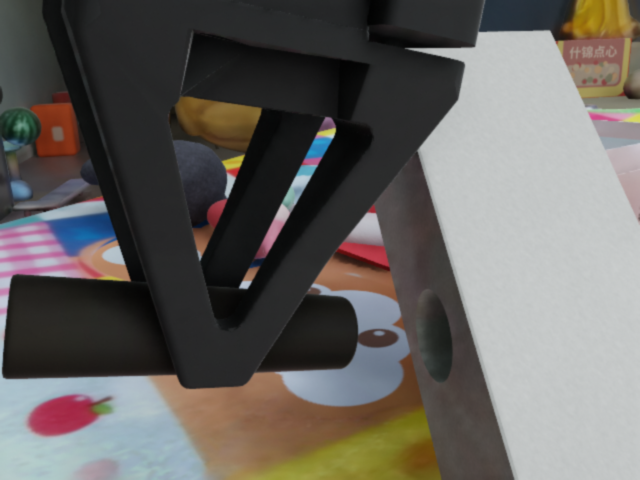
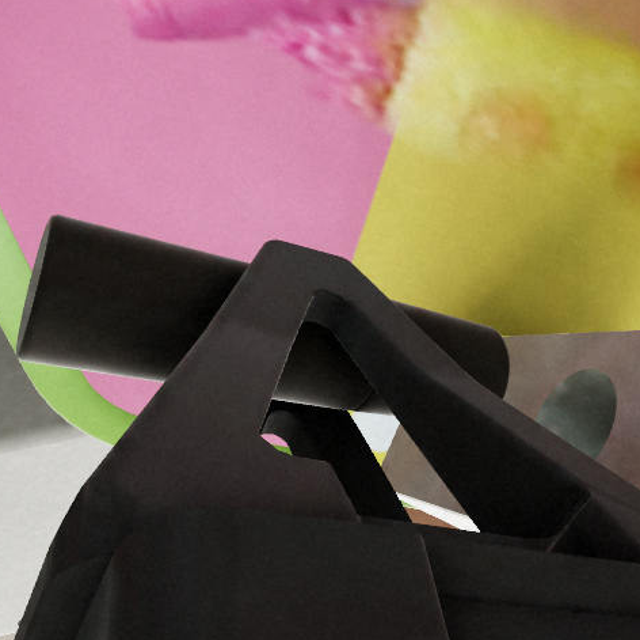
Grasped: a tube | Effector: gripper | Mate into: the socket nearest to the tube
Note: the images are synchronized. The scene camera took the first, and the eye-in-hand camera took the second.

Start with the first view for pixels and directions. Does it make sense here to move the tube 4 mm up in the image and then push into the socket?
Not yet. That move goes the wrong way. Tilt the tube's rear end 7° down in the image and 15° farther from the camera, pivoting on its leading end. Move the tube 4 mm down in the image. Then guide it straight in.
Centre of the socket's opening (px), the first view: (432, 335)
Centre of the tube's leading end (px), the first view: (342, 332)
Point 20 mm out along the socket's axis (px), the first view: (357, 345)
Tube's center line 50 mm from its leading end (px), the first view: (135, 328)
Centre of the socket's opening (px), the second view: (570, 425)
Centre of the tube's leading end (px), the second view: (481, 376)
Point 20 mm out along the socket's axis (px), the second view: (489, 378)
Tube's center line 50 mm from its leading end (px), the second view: (207, 321)
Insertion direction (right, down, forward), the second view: [0.81, 0.48, 0.34]
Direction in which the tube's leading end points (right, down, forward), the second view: [0.87, 0.22, 0.44]
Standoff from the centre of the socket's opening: 24 mm
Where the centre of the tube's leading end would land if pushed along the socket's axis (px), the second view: (579, 432)
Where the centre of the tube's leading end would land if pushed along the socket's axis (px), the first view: (431, 321)
